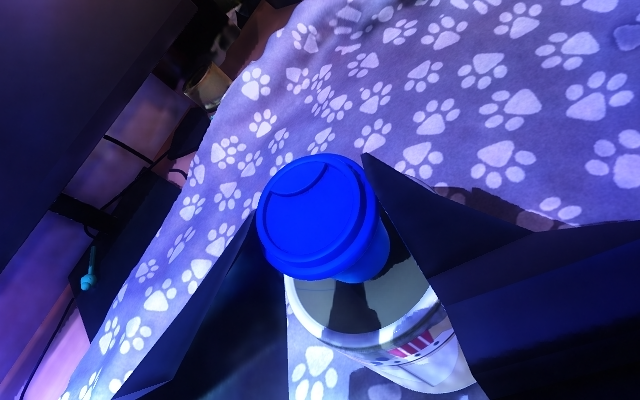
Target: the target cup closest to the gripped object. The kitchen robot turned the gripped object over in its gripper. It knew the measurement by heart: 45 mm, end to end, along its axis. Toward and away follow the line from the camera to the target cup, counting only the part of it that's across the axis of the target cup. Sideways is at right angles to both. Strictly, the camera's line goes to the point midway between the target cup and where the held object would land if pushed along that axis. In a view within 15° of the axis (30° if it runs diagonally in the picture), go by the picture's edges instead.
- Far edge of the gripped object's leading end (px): (331, 229)
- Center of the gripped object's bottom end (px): (355, 248)
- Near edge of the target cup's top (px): (432, 307)
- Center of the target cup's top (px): (358, 249)

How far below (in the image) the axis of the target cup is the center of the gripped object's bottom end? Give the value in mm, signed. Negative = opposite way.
+0.1

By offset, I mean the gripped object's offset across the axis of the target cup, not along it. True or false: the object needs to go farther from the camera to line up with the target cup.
True

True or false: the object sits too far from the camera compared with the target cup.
False
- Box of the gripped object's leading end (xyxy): [323, 215, 390, 284]

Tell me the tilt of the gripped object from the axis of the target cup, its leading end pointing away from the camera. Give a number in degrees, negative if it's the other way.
+13.6

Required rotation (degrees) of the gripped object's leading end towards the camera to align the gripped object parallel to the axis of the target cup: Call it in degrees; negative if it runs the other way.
+13.6
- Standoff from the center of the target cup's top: 7.8 mm
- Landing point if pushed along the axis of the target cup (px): (365, 255)
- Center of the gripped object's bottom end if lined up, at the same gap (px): (348, 242)
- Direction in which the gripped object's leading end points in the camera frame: [0.40, 0.38, 0.83]
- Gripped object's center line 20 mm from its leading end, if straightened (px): (327, 226)
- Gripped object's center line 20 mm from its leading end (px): (337, 232)
